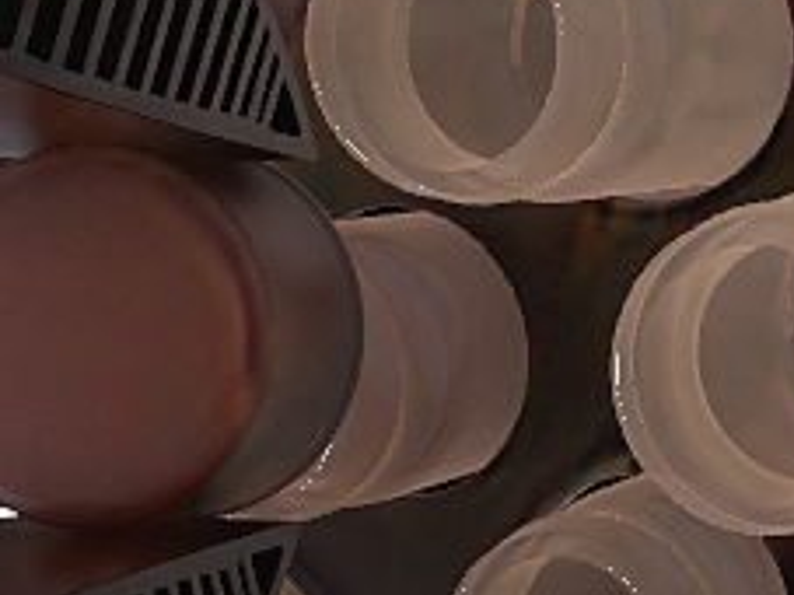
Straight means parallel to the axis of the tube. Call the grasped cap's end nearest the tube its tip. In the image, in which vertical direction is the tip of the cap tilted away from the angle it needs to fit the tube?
Down
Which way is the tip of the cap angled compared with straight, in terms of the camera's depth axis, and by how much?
Away from the camera, 8°
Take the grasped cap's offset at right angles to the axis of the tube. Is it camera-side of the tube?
Yes.
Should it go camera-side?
No.
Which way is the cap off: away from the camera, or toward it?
toward
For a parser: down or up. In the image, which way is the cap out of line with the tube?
up
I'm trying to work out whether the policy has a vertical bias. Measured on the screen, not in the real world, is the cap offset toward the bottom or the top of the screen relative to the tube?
Top
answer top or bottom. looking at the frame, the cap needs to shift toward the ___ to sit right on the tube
bottom
